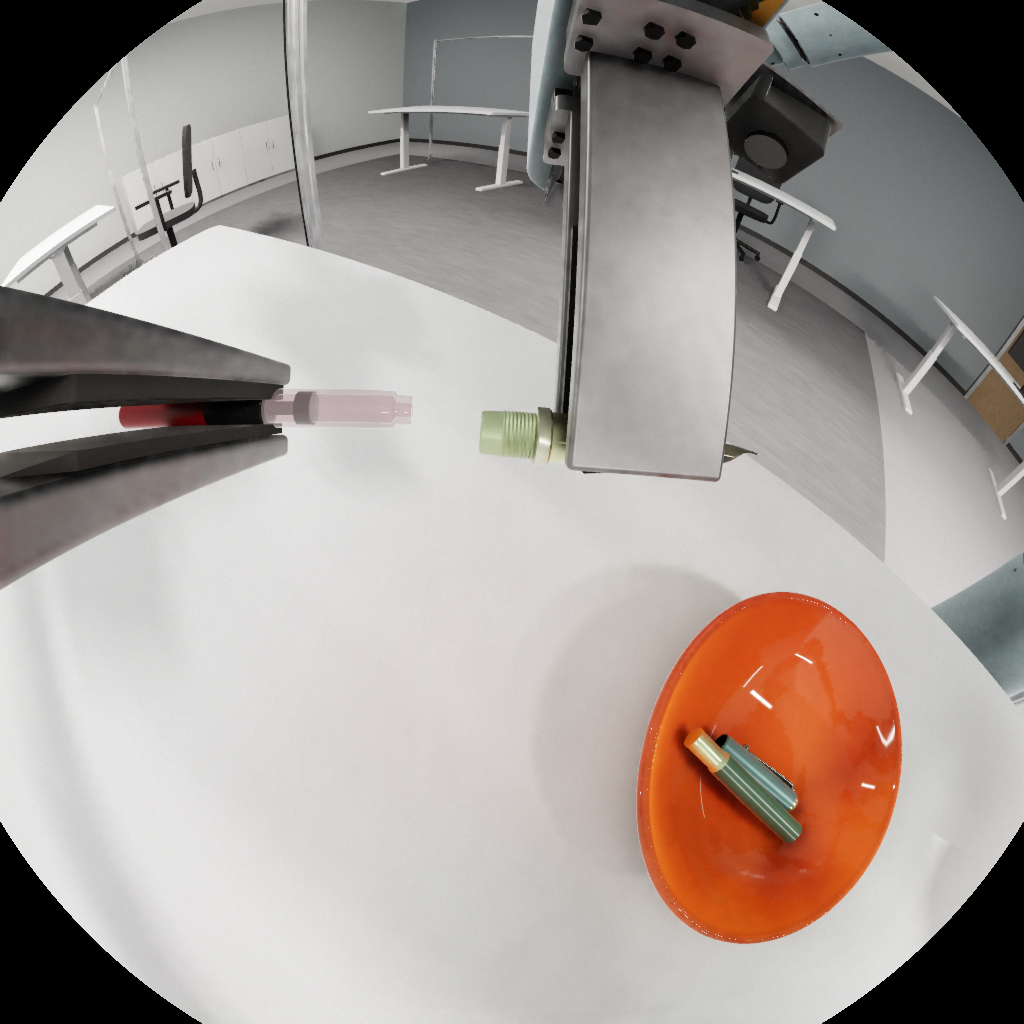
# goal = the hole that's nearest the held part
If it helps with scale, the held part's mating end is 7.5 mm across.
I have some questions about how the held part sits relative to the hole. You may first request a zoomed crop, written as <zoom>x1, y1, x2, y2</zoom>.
<zoom>230, 250, 510, 530</zoom>
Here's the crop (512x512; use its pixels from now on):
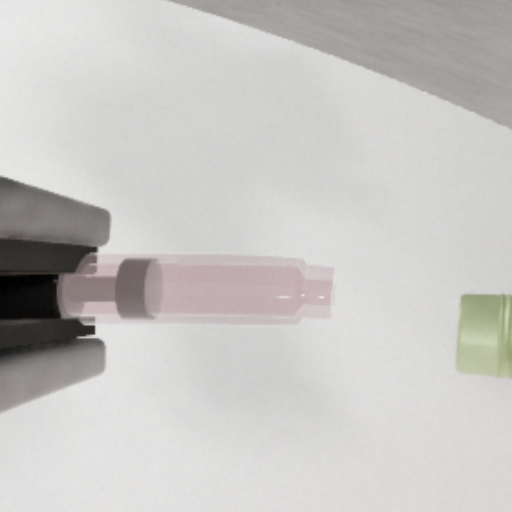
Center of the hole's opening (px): (458, 333)
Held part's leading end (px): (334, 293)
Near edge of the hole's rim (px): (457, 334)
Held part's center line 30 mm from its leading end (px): (68, 289)
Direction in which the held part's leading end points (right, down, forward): [0.99, 0.04, 0.16]
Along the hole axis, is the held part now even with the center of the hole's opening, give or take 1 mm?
No
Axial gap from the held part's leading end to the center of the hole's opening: 13.2 mm
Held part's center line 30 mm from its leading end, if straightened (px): (81, 290)
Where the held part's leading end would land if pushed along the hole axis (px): (460, 299)
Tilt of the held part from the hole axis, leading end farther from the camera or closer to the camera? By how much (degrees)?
Farther, 6°
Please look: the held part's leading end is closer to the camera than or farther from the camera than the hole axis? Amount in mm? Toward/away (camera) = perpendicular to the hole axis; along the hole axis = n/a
Unclear from this view: somewhere between 18.0 mm closer and 4.0 mm farther. I'd look again from closer, or from another side.
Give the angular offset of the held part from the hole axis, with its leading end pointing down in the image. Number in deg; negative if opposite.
0
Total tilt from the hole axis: 6°
